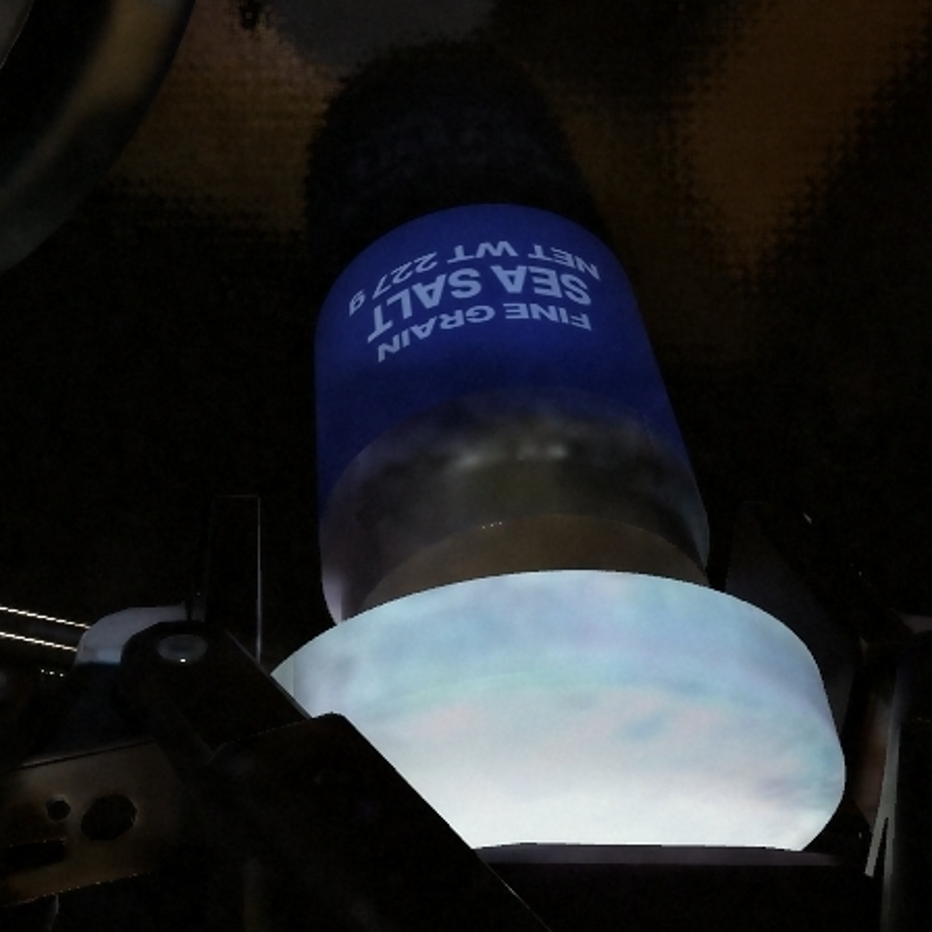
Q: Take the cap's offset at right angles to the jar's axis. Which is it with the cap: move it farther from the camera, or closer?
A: Move it farther from the camera, 35 mm.

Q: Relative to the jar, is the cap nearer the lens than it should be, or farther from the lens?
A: Nearer

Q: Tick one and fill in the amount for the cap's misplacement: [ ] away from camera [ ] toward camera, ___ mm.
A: Toward camera, 35 mm

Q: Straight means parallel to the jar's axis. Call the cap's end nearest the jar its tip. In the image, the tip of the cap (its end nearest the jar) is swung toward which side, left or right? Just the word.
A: right

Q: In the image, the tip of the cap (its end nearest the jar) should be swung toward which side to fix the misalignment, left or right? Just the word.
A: left

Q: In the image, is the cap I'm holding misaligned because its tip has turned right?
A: Yes

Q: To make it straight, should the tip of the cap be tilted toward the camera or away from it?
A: The tip should be tilted 6.5° away from the camera.

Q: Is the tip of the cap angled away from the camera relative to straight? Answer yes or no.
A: no

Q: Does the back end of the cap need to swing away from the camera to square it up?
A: No

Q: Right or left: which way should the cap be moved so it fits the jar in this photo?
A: right
